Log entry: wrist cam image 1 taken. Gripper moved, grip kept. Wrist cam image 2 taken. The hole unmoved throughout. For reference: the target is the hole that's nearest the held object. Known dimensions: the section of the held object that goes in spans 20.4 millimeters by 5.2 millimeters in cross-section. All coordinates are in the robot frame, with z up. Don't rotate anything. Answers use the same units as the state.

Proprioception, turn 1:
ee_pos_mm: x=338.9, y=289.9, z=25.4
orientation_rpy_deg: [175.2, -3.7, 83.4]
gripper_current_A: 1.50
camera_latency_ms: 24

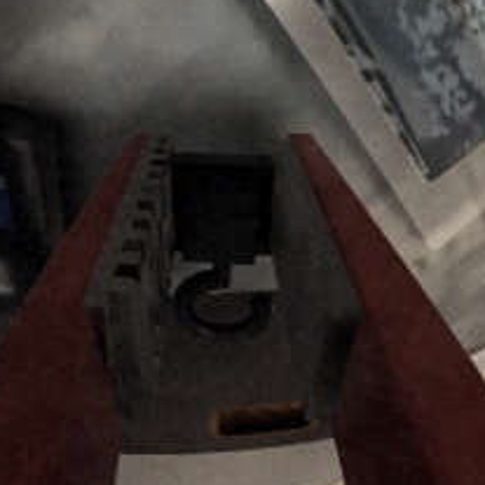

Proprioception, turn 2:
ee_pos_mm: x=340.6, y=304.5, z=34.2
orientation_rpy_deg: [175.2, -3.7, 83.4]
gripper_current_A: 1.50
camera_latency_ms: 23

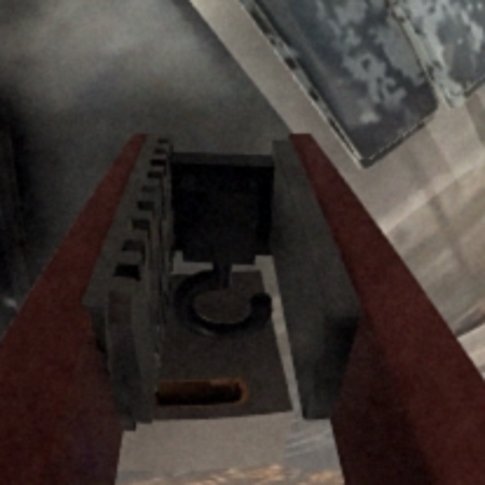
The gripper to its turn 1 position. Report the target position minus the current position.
x=-1.7, y=-14.6, z=-8.8

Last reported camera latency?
23 ms

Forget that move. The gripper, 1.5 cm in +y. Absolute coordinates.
x=340.6, y=319.5, z=34.2
